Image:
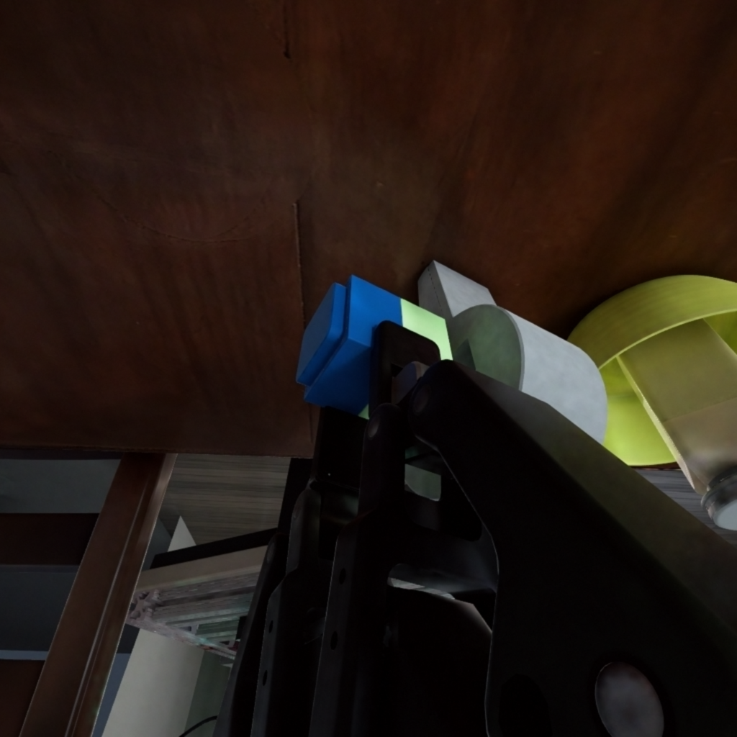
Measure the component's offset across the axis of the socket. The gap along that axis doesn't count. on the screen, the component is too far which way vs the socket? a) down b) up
b
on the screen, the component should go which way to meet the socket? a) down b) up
a
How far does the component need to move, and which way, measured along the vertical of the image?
4 mm toward the bottom
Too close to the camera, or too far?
Too far.
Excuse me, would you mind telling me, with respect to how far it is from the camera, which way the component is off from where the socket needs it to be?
Too far from the camera
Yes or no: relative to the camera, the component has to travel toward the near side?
Yes
